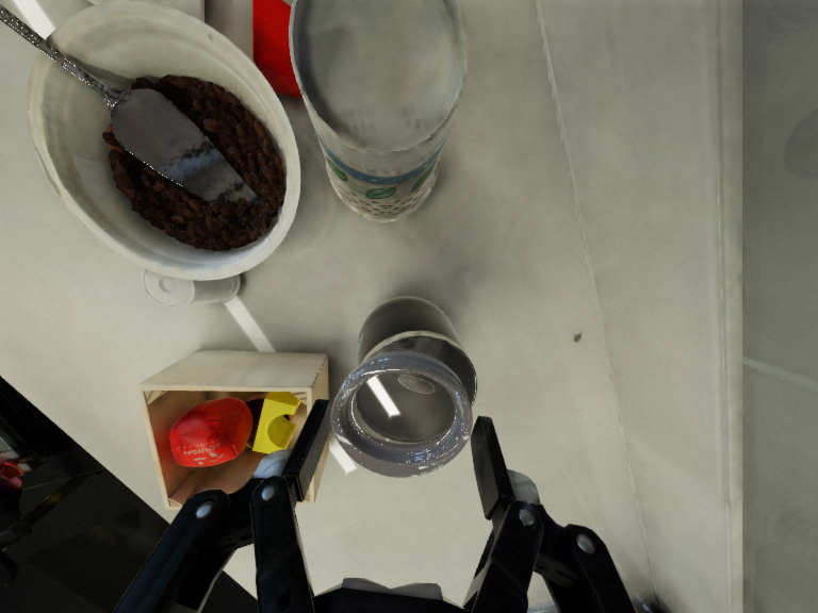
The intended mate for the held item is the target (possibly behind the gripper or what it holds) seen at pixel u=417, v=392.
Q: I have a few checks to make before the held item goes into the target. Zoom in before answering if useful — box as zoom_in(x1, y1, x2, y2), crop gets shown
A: zoom_in(260, 250, 520, 510)
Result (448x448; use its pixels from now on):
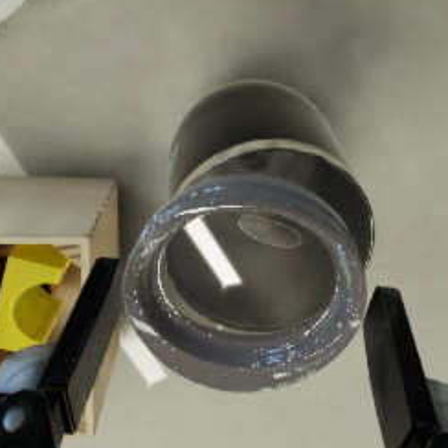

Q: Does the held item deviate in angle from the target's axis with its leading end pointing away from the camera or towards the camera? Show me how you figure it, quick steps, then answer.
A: Leading end at (246, 263)
10 mm back along its center line: (245, 286)
If it were straight, that would be at (248, 283)
The difference has a component of 2.5 px away from the camera
At about 2.56 px/mm, that's 2.5 / 2.56 = 1.0 mm
Its back end leans asin(1.0 / 10) = 6° that way, so its leading end points towards the camera
Final answer: Towards

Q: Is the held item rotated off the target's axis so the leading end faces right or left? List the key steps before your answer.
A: Leading end at (246, 263)
10 mm back along its center line: (245, 286)
If it were straight, that would be at (248, 283)
The difference has a component of 4.2 px left
At about 3.1 px/mm, that's 4.2 / 3.1 = 1.4 mm
Its back end leans asin(1.4 / 10) = 8° that way, so its leading end points right
Final answer: Right

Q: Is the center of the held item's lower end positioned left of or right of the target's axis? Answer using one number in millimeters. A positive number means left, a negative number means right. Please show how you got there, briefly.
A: Leading end at (246, 263), target at (271, 246)
Gap along the axis ≈ 8.5 mm
Pushed straight in, it lands at (245, 247)
Its miss has a component of 26.2 px left
Scale that way ≈ 2.72 px/mm
Offset = 26.2 / 2.72 = 9.6 mm
Final answer: +9.6

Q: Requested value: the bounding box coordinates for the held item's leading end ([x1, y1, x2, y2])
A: [140, 173, 354, 336]

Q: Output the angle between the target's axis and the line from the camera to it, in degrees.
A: 37

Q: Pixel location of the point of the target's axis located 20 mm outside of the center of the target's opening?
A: (279, 284)

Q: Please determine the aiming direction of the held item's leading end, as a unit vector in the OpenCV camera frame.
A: [0.03, -0.38, 0.92]

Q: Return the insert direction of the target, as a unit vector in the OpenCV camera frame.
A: [-0.10, -0.27, 0.96]

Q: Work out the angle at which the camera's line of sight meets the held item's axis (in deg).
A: 45

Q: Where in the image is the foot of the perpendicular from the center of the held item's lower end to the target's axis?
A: (274, 261)
